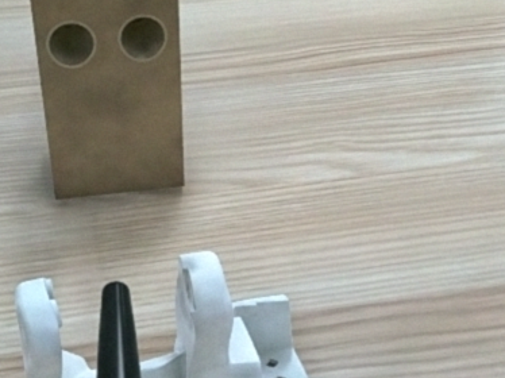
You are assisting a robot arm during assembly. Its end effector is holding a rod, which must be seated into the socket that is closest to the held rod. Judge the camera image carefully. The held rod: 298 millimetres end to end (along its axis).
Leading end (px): [115, 287]
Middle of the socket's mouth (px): [71, 44]
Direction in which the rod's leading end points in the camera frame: [-0.08, -0.72, 0.69]
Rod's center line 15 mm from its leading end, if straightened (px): [121, 326]
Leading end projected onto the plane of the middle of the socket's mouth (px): [77, 44]

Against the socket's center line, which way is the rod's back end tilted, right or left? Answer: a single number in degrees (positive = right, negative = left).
-4.7

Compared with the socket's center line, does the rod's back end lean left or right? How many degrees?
4.7 deg left

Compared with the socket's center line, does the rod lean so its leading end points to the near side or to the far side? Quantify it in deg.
5.9 deg to the near side

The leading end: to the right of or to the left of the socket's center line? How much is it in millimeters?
2.0 mm right

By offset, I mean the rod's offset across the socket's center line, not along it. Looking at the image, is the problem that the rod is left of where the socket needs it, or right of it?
It's right of it.
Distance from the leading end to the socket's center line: 2.0 mm
